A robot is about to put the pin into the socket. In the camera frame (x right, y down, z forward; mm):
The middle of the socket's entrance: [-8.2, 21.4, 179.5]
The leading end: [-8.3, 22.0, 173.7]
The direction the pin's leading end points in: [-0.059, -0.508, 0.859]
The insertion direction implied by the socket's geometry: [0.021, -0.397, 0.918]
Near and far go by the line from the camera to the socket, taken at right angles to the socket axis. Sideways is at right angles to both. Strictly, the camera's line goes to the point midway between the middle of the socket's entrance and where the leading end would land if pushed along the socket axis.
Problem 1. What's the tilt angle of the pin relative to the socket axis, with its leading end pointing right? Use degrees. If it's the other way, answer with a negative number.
-5

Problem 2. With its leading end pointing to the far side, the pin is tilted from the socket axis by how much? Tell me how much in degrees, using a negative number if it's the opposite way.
-7

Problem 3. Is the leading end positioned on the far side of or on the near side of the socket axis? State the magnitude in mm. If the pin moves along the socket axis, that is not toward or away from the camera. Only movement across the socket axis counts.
2 mm to the near side
